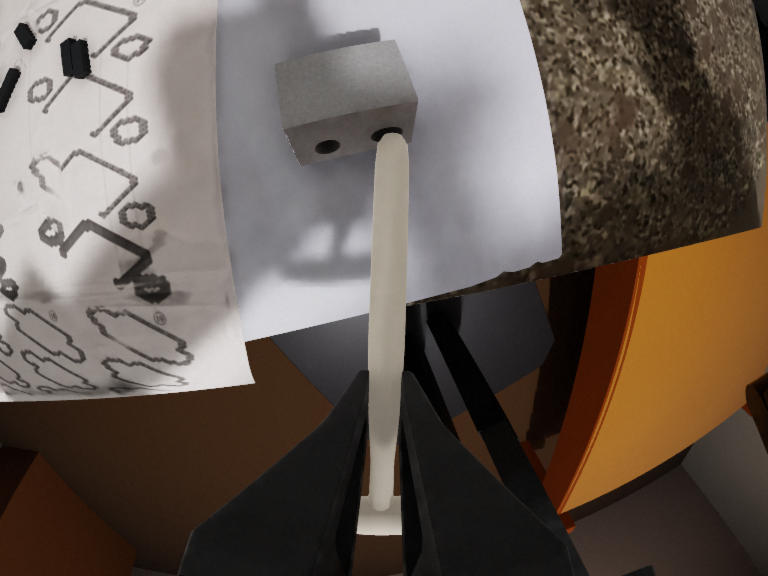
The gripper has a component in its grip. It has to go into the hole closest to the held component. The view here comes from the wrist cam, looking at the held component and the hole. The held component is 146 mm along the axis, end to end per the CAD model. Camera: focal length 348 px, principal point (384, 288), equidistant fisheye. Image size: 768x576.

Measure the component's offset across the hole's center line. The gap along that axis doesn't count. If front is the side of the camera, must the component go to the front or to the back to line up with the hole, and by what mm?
To the back, 3.4 mm.

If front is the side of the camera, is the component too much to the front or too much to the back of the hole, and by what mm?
Too much to the front, 3.4 mm.

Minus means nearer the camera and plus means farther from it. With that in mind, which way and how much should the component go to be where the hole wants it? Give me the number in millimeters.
+3.4 mm

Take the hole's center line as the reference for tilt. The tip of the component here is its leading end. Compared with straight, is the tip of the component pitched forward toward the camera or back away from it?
The tip is pitched back away from the camera.

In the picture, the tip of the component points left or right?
right

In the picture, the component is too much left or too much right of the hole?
Too much right
